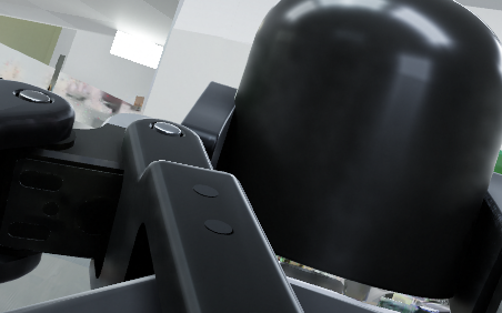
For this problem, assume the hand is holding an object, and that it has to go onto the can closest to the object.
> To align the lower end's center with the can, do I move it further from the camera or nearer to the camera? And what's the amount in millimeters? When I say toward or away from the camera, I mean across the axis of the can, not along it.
Can't tell exactly from this view: probably between 14.0 mm nearer and 12.0 mm further. I'd look again from closer, or from another side.

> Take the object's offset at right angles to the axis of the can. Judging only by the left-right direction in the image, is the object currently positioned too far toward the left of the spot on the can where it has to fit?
No

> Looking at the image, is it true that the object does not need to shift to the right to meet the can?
Yes

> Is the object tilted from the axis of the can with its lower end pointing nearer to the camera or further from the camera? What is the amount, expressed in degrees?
Further, 8°

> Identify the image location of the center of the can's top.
[304, 269]

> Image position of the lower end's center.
[324, 249]

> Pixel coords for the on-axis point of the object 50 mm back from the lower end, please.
[402, 8]

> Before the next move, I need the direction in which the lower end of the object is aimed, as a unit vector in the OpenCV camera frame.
[-0.30, 0.95, 0.01]

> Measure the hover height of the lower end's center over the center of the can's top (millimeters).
5.0 mm

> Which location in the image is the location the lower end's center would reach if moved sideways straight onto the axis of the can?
[312, 245]

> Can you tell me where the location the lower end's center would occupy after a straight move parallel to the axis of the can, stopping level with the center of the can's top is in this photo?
[317, 274]
